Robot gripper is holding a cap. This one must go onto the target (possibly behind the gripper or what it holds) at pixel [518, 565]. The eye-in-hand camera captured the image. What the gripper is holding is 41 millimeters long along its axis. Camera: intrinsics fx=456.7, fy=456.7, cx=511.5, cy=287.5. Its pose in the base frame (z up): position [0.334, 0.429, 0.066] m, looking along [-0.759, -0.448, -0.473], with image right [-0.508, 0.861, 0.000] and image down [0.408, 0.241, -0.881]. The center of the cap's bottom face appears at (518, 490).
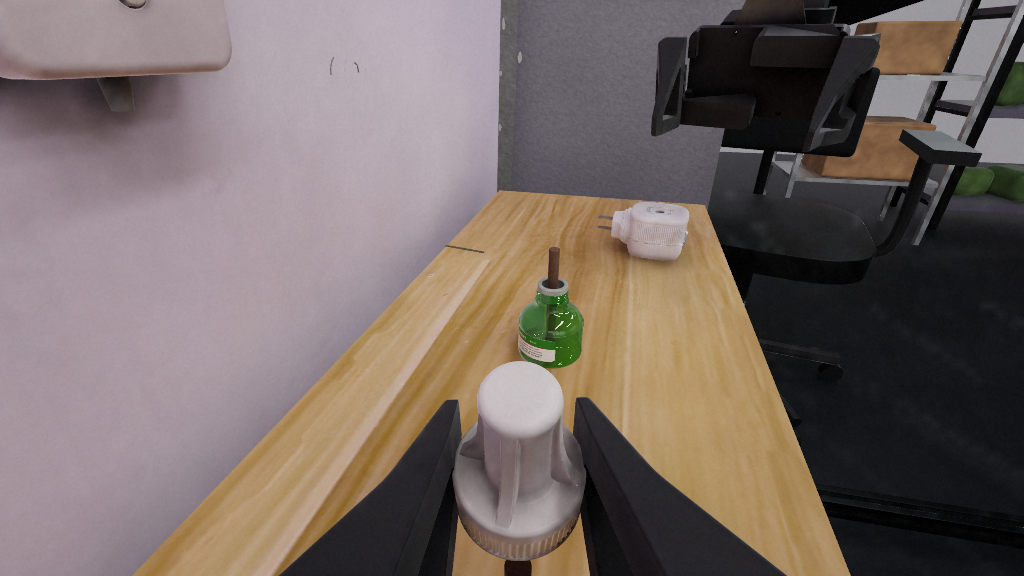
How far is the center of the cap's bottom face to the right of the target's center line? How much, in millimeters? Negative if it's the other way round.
-0.1
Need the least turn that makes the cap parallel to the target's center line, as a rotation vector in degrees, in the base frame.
[8, -14, 0]
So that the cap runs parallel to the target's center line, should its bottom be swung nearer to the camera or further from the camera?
Nearer
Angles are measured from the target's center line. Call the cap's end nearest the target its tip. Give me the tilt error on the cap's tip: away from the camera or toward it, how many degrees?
Away from the camera, 16°
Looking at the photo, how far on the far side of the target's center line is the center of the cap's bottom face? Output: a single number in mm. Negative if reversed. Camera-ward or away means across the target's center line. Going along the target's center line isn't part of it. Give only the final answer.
1.7
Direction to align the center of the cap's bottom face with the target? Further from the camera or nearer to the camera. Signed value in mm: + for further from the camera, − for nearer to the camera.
-1.7
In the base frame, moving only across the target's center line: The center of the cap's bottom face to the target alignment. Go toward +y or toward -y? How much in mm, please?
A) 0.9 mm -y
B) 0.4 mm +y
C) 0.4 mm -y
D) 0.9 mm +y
D
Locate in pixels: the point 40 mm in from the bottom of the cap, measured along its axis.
(520, 396)
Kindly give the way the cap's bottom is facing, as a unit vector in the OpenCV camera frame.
[0.00, 0.72, 0.69]
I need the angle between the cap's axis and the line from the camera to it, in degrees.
22°
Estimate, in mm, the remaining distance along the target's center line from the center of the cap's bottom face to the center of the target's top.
26.5 mm
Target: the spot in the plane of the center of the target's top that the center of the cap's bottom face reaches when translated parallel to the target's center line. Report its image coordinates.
(517, 558)
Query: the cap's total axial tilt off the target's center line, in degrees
16°
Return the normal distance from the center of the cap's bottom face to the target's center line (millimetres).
1.7 mm
